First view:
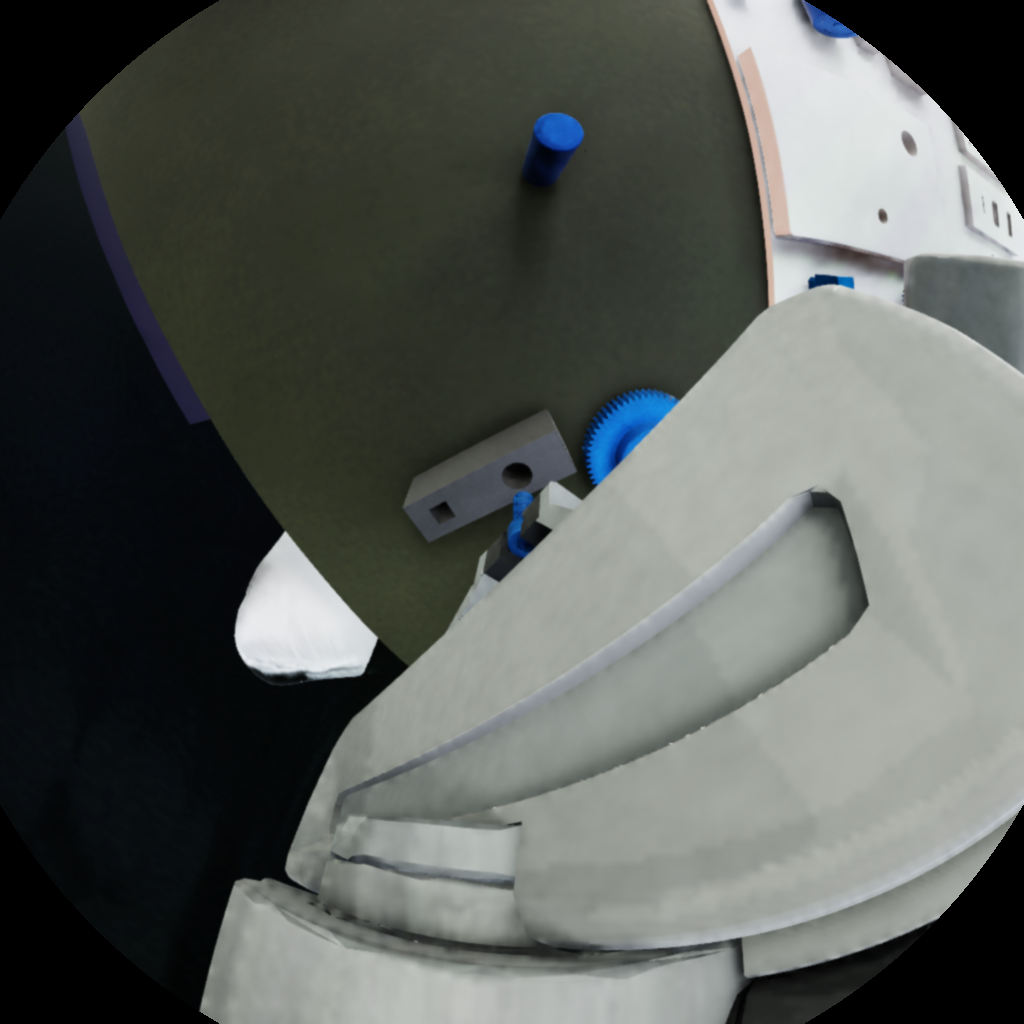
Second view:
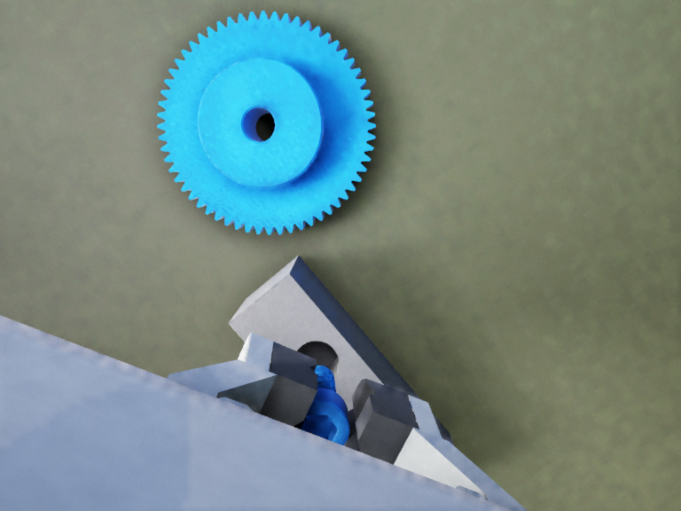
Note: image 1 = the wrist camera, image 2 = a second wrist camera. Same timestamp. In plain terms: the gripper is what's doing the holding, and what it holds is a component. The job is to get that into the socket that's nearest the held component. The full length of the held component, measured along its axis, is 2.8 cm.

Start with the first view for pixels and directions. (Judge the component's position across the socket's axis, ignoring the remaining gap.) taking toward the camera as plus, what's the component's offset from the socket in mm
-1.9 mm
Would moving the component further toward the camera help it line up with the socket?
Yes
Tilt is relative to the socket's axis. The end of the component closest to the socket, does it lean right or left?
It leans right.
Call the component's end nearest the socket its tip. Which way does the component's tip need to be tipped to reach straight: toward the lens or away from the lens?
Away from the lens, by 2.6°.
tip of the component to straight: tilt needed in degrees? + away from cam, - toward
+2.6°
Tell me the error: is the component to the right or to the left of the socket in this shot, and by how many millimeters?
To the right, 1.3 millimeters
